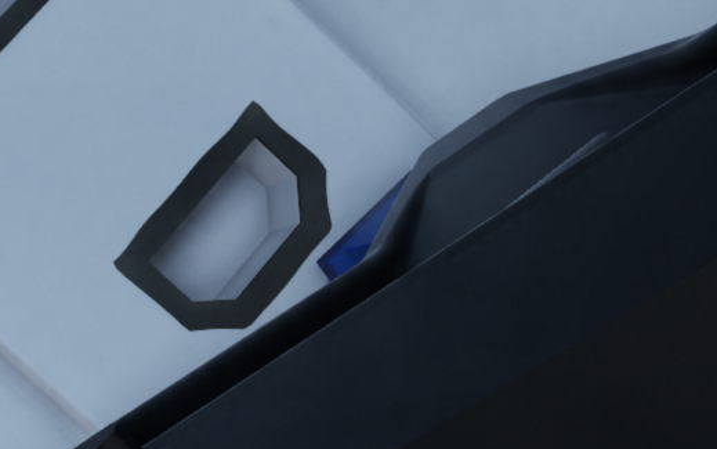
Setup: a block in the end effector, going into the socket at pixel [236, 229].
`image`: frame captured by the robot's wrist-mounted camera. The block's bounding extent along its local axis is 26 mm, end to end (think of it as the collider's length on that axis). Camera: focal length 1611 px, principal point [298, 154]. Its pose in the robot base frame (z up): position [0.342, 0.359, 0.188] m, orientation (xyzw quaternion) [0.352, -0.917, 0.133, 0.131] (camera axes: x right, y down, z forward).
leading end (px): [385, 243]
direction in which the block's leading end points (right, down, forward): [-0.52, 0.16, 0.84]
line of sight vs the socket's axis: 18°
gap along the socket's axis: 4.3 mm
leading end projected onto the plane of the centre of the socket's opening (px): [370, 247]
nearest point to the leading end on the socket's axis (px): [248, 225]
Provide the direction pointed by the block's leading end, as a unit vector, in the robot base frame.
[0.14, 0.14, -0.98]
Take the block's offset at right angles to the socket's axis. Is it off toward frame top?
No
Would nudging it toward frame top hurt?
No
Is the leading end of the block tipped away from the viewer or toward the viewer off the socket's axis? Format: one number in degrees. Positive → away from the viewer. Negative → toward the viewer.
-11
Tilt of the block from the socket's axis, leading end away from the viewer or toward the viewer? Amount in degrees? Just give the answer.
11° toward
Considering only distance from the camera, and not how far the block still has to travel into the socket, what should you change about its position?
Move it closer to the camera
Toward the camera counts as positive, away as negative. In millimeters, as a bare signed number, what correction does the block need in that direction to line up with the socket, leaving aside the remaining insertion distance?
14.3
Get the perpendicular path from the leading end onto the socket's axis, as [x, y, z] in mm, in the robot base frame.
[12.7, 9.0, 0.0]
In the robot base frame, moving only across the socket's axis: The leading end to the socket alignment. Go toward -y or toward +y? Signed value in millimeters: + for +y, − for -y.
9.0
